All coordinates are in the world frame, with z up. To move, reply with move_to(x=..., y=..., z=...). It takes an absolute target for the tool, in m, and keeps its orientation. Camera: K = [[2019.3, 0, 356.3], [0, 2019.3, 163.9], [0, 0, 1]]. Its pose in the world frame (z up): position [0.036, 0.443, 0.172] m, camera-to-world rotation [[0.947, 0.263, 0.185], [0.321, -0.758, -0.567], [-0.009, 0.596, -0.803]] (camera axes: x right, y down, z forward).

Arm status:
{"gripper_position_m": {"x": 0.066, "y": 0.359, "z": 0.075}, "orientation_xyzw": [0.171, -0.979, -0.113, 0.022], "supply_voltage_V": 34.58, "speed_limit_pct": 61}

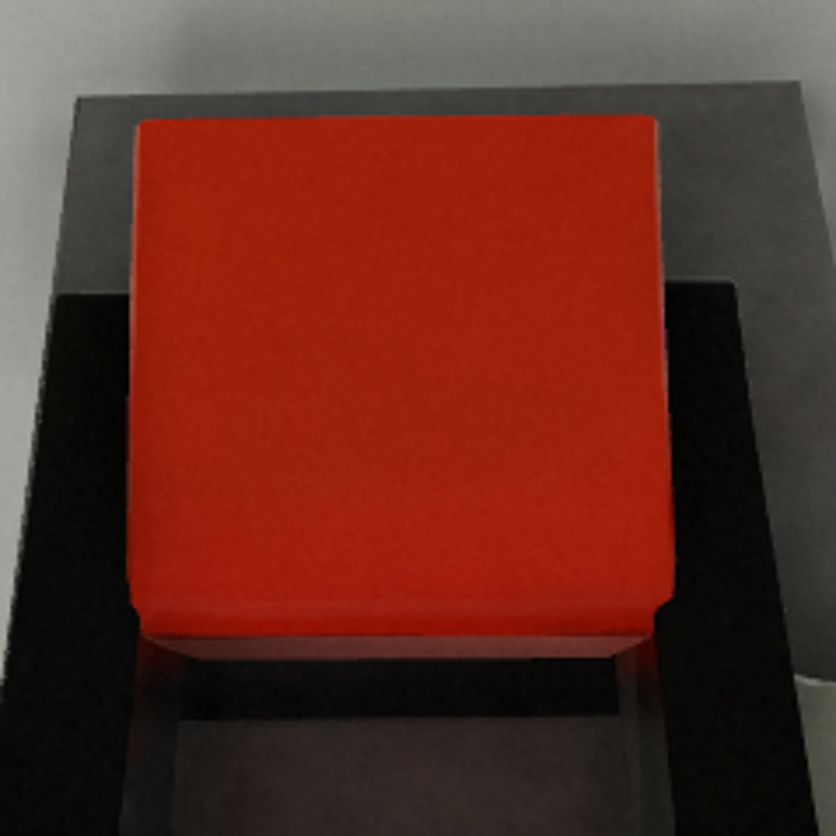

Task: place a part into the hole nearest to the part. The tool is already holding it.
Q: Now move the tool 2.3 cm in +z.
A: move_to(x=0.066, y=0.359, z=0.098)
